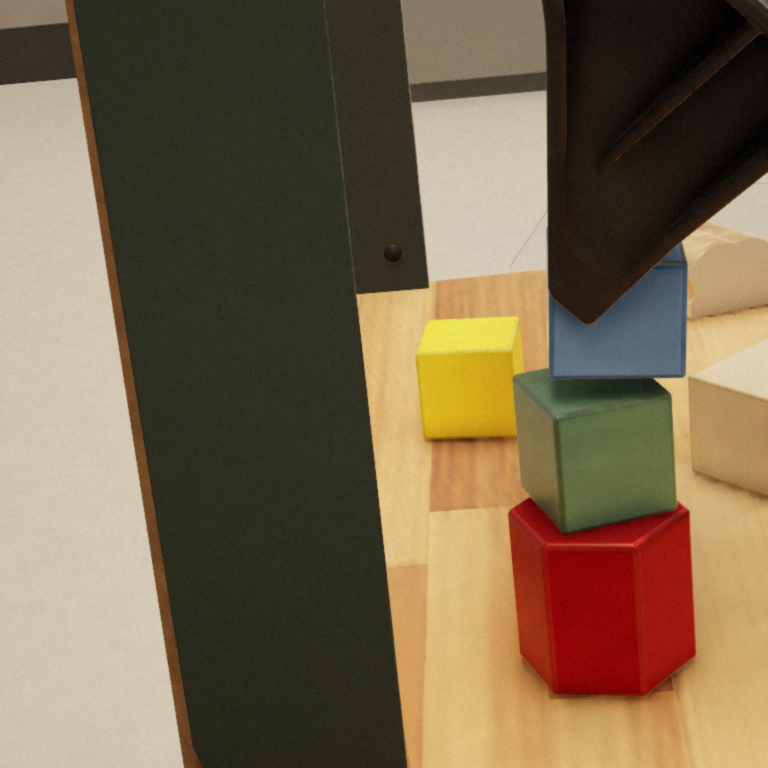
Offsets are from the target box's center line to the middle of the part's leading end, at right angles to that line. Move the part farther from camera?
No
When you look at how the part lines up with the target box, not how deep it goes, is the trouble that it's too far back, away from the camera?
Yes
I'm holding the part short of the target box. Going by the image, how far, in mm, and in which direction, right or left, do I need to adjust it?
6.0 mm, left
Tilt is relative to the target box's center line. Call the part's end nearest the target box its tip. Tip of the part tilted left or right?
Left
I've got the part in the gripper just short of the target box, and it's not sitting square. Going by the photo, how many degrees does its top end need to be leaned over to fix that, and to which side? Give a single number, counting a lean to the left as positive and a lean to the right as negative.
4°
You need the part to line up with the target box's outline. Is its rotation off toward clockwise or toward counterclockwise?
It's off toward clockwise.
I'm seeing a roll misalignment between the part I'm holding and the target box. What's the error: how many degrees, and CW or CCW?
19° CW
